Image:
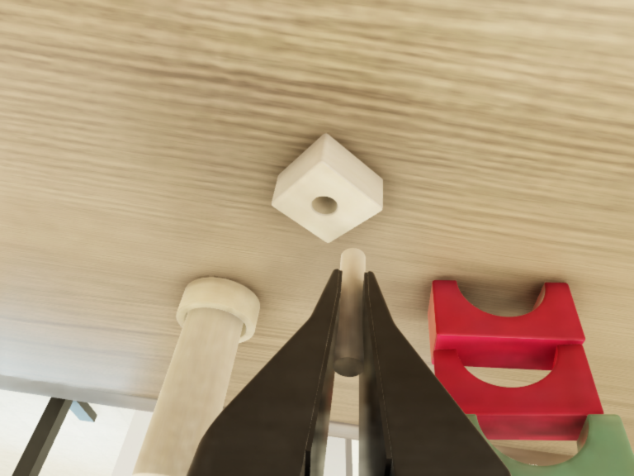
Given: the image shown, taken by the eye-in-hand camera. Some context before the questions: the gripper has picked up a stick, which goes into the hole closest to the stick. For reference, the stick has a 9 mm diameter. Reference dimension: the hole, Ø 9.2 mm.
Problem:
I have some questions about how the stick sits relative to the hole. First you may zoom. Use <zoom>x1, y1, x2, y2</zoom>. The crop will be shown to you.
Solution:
<zoom>260, 150, 490, 380</zoom>
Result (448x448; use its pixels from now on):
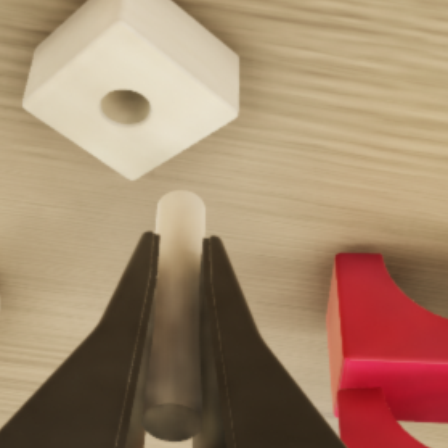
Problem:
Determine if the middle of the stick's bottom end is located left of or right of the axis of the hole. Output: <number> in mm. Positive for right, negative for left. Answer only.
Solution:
+12.2
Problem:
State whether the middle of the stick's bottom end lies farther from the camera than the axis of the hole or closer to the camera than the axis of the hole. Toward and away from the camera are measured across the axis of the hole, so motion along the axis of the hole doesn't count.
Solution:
farther
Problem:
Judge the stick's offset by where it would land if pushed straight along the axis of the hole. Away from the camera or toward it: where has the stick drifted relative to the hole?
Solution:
Away from it
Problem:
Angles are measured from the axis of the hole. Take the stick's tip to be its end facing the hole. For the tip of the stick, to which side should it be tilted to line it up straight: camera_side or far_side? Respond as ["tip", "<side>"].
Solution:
["tip", "camera_side"]
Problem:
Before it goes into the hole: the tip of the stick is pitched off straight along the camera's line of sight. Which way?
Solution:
Away from the lens
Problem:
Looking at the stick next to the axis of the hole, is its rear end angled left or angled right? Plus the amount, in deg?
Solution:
0°
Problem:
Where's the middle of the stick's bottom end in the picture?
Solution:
[181, 207]
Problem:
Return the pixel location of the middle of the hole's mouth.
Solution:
[125, 110]
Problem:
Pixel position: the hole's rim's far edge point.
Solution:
[124, 128]
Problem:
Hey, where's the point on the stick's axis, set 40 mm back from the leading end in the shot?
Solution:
[173, 376]
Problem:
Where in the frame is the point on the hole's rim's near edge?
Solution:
[126, 91]
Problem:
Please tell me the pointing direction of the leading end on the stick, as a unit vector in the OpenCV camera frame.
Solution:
[0.09, -0.61, 0.79]
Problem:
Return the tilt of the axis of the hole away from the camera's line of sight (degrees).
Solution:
45°
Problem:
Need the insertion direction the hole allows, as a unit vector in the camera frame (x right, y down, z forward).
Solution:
[0.10, -0.75, 0.66]
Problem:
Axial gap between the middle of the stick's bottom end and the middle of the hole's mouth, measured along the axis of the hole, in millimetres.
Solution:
10.0 mm
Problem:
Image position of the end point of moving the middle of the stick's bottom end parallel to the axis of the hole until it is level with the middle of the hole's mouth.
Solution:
[183, 167]
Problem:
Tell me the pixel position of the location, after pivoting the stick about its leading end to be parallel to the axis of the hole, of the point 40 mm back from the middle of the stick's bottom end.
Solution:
[168, 403]
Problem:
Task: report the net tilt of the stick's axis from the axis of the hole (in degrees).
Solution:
11°
